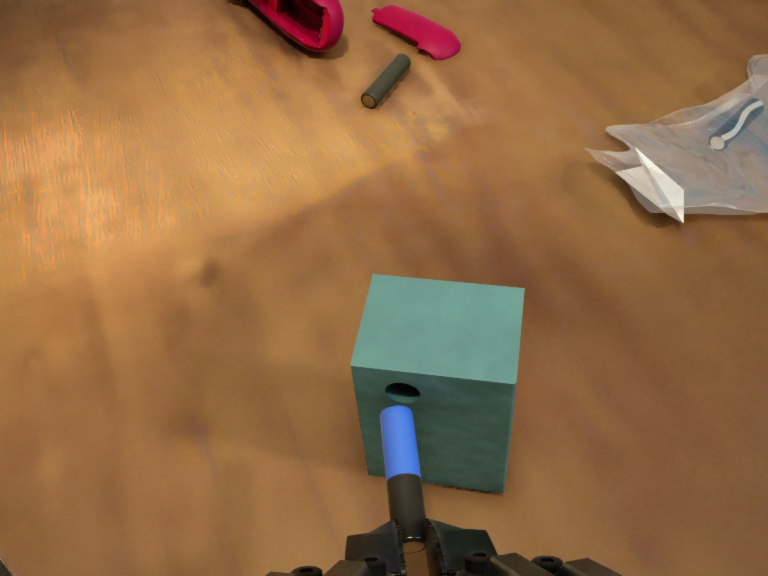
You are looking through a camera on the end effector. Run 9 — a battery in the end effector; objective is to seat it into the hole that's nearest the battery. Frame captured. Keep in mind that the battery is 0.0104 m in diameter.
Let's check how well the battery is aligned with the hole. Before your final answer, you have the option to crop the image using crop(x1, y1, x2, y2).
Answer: crop(300, 370, 470, 540)
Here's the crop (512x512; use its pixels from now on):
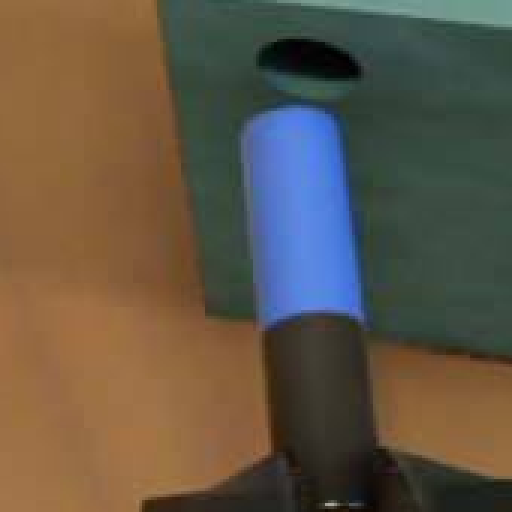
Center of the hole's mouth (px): (309, 69)
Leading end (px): (288, 122)
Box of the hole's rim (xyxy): [256, 38, 362, 99]
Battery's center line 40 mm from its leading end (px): (330, 489)
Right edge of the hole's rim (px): (362, 80)
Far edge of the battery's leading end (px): (283, 148)
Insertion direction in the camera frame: [0.18, -0.75, 0.64]
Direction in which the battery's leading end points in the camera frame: [-0.09, -0.76, 0.65]
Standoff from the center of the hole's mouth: 5.0 mm
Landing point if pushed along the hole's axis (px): (296, 82)
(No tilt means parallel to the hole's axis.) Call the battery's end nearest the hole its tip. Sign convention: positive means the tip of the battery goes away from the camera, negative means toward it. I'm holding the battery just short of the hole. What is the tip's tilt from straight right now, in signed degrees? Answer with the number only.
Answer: 1.5
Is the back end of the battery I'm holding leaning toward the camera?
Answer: Yes.
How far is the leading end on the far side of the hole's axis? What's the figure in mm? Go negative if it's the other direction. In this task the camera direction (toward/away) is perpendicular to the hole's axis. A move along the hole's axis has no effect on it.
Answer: 3.0
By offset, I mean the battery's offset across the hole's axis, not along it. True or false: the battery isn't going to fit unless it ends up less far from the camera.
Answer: True
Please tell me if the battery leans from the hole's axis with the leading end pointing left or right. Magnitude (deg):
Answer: Left, 15.2°
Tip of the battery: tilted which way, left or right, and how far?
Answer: 15.2° to the left
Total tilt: 15.2°
